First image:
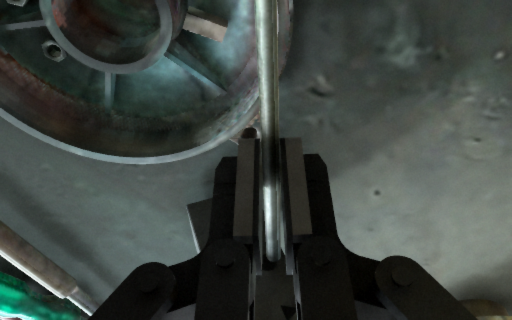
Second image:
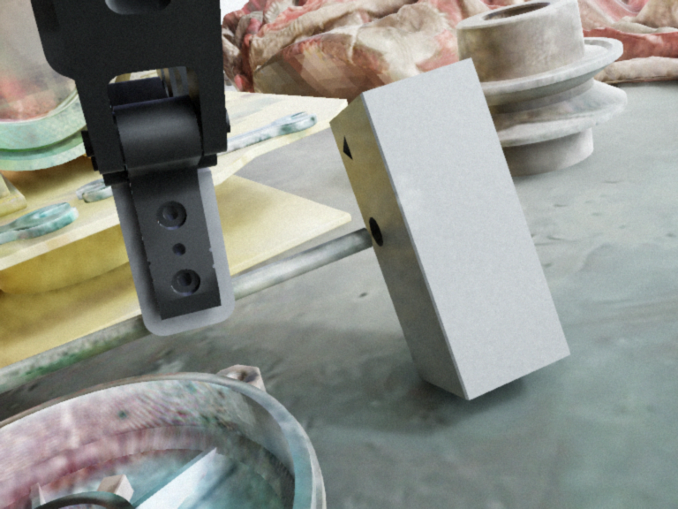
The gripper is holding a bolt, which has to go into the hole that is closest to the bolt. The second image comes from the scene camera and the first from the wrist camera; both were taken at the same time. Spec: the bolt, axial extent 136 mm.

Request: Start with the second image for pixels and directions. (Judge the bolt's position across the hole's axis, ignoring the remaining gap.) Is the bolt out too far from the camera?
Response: Yes

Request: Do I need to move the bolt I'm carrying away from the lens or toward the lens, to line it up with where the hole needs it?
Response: I need to move it toward the lens.

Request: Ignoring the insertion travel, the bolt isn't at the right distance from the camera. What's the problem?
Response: It's too far from the camera.
